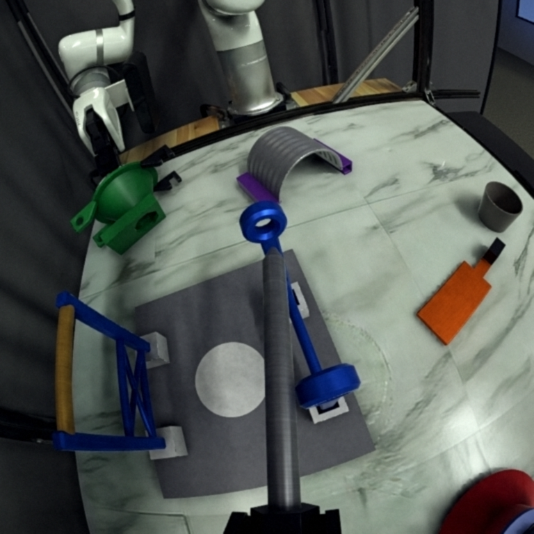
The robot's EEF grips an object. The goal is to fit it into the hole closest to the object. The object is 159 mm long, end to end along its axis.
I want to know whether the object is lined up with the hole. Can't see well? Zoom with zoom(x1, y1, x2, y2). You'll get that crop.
zoom(230, 200, 340, 310)
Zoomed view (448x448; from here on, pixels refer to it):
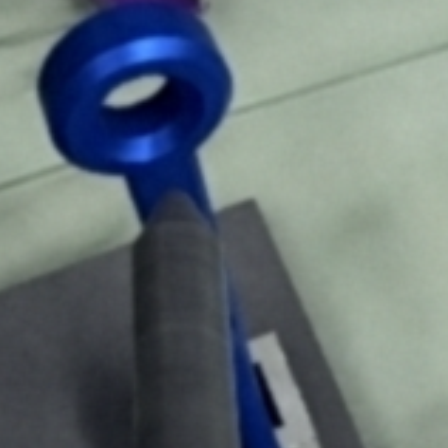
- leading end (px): (174, 199)
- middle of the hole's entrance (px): (146, 119)
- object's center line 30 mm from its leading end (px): (184, 383)
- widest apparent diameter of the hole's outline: 113 px
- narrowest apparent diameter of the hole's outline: 74 px
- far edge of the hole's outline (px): (159, 153)
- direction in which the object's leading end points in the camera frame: [-0.02, -0.77, 0.64]
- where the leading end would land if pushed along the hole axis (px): (142, 119)
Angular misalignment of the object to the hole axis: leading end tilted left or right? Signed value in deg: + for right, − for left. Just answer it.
+13.4
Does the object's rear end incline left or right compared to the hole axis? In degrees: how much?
left, 13.4 deg
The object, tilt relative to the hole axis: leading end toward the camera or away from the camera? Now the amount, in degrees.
away, 8.0 deg
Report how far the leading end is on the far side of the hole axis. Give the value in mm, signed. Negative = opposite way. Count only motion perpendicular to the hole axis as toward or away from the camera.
-0.3
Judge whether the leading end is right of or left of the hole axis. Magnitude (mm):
left, 0.5 mm
